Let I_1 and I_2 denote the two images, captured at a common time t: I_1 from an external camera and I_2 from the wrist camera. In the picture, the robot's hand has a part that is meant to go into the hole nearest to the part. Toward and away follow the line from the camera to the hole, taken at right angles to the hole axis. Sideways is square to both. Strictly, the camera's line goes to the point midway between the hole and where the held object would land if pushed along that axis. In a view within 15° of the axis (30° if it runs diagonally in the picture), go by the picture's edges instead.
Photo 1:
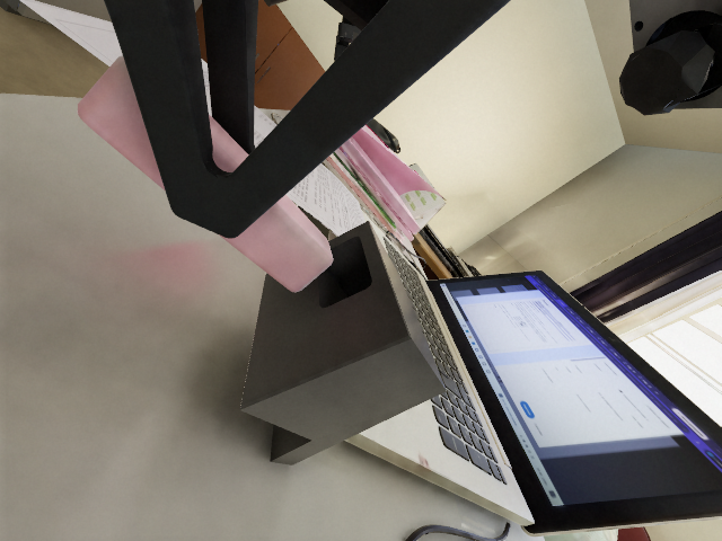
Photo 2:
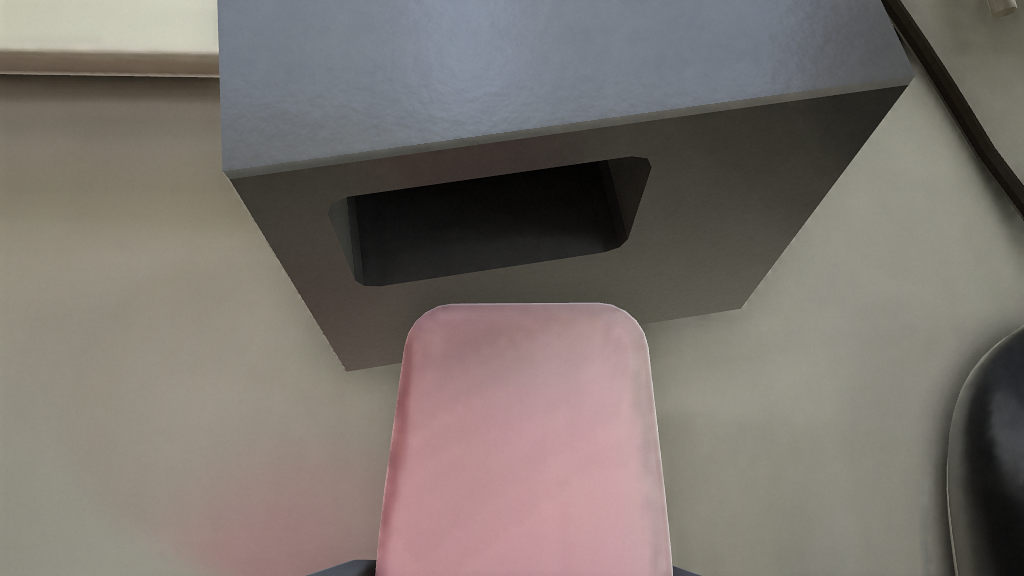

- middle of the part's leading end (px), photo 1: (315, 267)
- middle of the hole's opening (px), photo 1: (341, 268)
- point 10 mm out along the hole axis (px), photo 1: (326, 248)
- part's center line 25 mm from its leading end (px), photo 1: (254, 210)
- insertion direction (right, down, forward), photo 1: [0.44, 0.64, 0.63]
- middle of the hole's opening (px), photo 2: (492, 228)
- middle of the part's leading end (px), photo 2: (530, 313)
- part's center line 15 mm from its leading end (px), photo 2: (530, 468)
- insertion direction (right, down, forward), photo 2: [-0.17, -0.91, 0.39]
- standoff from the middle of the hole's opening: 7.0 mm
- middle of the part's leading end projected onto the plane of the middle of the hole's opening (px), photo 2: (518, 251)
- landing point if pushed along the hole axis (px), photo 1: (326, 281)

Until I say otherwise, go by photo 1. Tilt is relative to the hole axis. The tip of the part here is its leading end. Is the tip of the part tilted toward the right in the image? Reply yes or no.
yes

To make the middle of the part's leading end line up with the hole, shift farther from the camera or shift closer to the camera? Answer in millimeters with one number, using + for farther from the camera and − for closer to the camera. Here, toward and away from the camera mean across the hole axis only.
0.4

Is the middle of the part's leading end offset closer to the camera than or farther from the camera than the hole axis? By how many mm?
0.4 mm closer

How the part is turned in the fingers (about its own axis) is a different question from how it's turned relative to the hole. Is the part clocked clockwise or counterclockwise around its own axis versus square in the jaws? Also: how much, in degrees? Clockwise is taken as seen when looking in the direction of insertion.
9° counterclockwise

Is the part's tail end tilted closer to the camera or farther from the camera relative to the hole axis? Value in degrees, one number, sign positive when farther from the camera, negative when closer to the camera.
13

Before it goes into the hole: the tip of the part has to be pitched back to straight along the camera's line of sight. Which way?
Away from the lens

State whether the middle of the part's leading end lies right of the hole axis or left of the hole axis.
left

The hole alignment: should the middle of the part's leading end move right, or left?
right

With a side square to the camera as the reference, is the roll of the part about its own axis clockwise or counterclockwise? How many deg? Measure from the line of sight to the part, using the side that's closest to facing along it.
15° clockwise

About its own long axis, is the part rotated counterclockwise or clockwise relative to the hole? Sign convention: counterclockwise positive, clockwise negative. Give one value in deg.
11

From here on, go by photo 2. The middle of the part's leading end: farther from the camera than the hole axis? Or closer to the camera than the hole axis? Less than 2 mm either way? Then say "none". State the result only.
farther

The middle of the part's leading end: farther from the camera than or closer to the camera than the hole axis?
farther
